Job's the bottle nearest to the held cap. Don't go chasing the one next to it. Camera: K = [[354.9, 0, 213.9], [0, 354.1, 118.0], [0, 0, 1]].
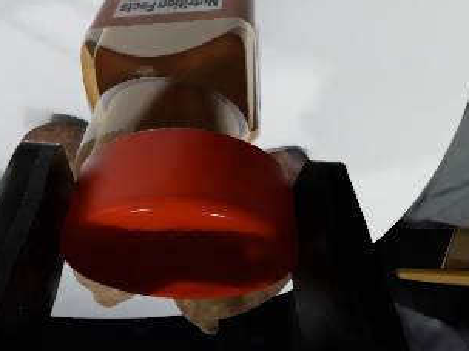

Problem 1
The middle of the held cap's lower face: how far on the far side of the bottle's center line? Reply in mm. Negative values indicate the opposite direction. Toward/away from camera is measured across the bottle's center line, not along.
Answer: -2.1
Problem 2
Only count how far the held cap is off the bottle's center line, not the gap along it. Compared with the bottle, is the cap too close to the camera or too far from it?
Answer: Too close
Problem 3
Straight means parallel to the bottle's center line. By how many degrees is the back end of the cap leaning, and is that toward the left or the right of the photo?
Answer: 3°, toward the right.
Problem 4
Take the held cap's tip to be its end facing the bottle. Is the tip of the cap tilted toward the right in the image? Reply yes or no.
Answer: no
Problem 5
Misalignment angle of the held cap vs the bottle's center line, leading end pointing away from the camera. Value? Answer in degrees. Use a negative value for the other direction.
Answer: 1
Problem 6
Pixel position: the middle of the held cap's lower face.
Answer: (186, 194)
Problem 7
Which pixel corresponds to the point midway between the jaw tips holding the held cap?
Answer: (187, 169)
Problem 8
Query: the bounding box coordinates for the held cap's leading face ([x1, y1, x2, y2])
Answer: [79, 126, 291, 238]
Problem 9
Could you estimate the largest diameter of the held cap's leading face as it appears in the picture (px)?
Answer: 212 px
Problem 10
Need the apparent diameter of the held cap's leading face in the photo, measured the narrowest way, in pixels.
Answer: 110 px
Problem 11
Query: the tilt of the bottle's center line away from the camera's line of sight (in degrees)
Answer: 60 deg
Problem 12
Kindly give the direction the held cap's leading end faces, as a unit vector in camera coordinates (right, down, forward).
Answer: [0.01, -0.74, 0.67]
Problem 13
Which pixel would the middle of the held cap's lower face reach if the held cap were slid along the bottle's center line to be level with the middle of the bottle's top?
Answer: (188, 183)
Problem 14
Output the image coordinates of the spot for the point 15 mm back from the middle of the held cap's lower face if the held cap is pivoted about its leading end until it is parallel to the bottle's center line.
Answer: (177, 266)
